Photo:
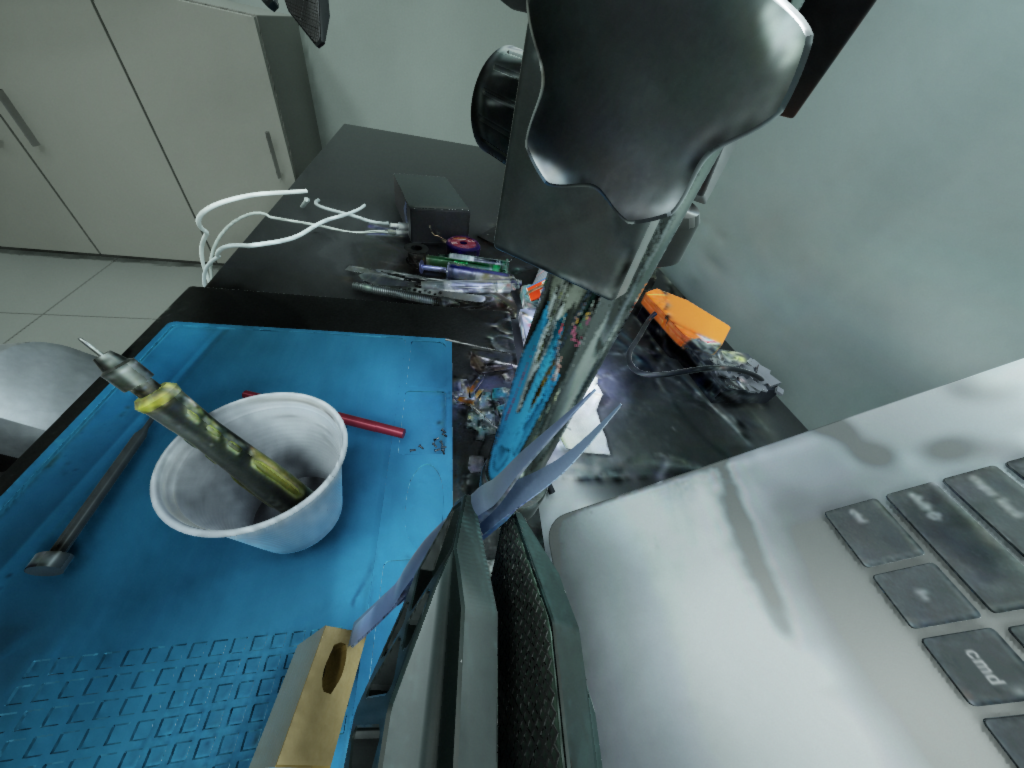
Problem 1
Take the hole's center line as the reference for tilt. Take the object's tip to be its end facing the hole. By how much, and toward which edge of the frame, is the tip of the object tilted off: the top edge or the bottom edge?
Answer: 5.4° toward the bottom edge

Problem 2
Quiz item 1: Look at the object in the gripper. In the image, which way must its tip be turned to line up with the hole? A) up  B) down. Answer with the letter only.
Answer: A

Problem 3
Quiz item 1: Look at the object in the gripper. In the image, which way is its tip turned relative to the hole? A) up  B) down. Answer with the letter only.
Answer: B

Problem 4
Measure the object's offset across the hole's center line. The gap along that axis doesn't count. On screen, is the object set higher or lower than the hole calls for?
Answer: higher

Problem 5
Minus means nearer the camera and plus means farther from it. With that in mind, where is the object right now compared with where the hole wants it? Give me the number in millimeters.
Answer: +7 mm

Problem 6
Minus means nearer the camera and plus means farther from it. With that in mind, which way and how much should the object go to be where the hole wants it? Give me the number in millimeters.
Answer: -7 mm

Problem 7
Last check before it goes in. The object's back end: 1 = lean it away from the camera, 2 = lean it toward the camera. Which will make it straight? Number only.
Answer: 2
